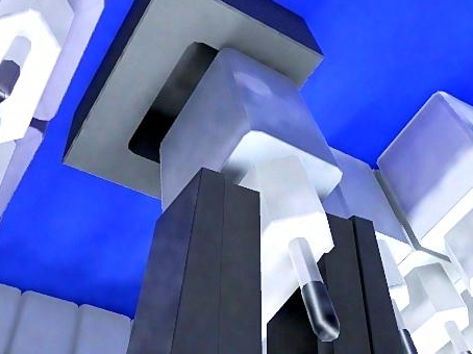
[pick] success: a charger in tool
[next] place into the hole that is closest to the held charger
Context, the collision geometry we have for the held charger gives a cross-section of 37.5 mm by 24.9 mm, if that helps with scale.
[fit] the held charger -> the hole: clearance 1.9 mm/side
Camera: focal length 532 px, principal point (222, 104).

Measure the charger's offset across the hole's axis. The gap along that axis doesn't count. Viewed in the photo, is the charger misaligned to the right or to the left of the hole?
Right
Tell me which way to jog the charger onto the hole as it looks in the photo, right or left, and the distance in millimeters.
Left, 7 millimeters
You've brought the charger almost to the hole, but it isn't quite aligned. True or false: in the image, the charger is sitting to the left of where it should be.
False
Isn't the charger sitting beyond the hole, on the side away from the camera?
No
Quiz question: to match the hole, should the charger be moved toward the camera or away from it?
Away from it
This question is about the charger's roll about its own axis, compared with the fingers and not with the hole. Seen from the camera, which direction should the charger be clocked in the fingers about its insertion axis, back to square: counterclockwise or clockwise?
counterclockwise
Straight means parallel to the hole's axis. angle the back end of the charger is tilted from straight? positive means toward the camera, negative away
+3.0°
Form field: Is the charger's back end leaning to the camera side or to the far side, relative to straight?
The back end leans 3.0° to the camera side.
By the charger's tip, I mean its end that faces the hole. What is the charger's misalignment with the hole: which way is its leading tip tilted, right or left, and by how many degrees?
Left, 2.0 degrees
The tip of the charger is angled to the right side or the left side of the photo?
It is angled to the left side.
